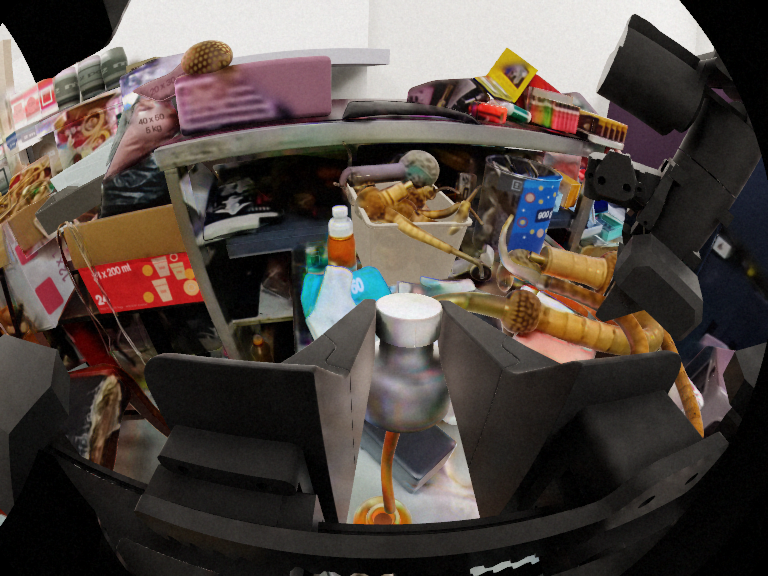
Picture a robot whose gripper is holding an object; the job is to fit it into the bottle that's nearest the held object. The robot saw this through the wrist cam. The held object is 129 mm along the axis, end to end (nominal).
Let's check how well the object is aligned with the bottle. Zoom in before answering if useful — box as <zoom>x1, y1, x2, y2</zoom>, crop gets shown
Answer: <zoom>350, 470, 450, 570</zoom>
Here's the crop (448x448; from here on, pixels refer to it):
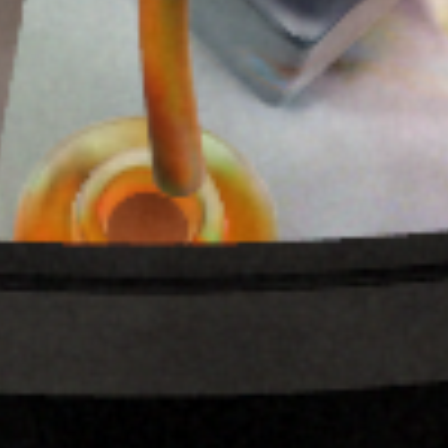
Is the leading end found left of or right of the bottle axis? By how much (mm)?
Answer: right, 3 mm
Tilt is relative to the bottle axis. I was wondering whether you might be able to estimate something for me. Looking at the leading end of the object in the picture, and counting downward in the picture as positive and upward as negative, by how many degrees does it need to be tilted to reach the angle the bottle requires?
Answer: -17°
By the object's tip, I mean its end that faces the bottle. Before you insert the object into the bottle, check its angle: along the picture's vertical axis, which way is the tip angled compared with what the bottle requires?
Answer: Down
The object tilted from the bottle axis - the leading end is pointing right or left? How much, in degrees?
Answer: 0°
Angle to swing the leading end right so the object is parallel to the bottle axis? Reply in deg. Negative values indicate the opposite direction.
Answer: 0
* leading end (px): [178, 179]
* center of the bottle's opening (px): [150, 210]
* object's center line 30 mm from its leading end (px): [189, 54]
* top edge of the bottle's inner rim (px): [150, 163]
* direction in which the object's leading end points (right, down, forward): [-0.03, 0.94, 0.35]
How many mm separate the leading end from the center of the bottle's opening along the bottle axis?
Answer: Hard to tell when looking along the axis: probably 6 to 29 mm. A side view would settle it.
